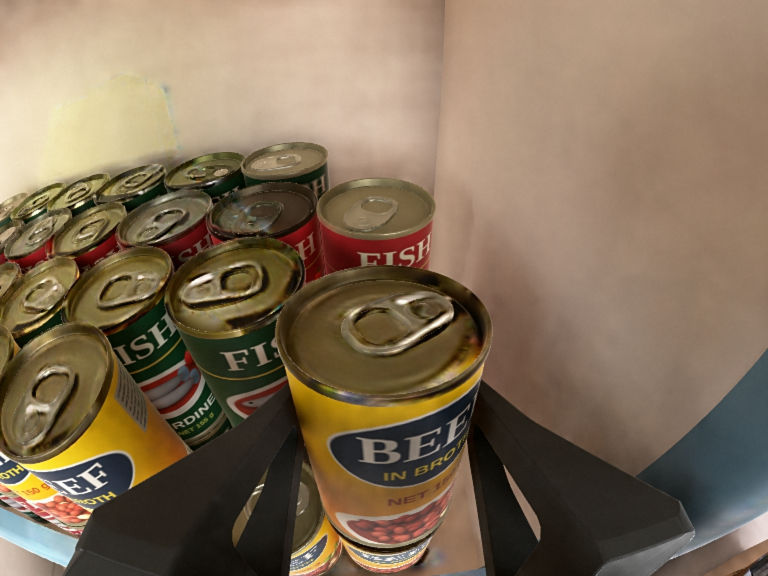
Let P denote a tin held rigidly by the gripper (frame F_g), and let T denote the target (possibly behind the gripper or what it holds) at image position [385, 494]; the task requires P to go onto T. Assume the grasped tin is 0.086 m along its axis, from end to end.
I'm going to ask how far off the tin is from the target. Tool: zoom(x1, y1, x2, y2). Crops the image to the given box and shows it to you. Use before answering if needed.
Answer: zoom(150, 176, 550, 576)
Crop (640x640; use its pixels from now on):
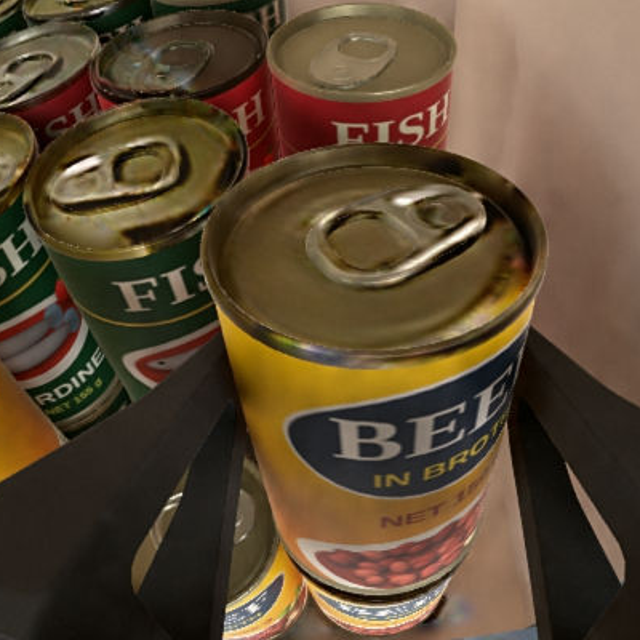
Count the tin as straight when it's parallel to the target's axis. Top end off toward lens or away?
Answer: away
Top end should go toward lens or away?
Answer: toward
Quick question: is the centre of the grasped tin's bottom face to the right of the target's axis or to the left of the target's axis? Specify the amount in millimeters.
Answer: Right, 0.1 mm
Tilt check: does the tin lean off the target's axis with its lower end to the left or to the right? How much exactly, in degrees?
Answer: 0 deg
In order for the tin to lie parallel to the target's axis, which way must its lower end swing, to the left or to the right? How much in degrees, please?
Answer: 0 deg
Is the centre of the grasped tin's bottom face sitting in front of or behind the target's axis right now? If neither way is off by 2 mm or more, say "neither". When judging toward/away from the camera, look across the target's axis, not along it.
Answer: neither
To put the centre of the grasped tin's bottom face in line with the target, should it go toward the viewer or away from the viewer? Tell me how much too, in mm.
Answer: Away, 0.2 mm
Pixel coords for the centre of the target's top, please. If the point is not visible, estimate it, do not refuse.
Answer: [377, 509]
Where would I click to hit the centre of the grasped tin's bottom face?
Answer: [377, 500]
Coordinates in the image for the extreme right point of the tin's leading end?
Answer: [482, 496]
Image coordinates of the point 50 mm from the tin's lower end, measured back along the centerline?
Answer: [376, 378]
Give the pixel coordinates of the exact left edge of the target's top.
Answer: [275, 506]
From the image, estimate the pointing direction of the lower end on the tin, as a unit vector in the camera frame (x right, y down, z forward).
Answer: [0.01, 0.85, 0.53]
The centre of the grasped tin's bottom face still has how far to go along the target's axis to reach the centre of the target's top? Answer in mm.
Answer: 8.3 mm
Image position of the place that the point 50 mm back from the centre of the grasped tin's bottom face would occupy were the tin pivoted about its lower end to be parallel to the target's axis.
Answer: [377, 413]
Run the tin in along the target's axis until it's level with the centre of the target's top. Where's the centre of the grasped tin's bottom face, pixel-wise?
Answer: [377, 510]
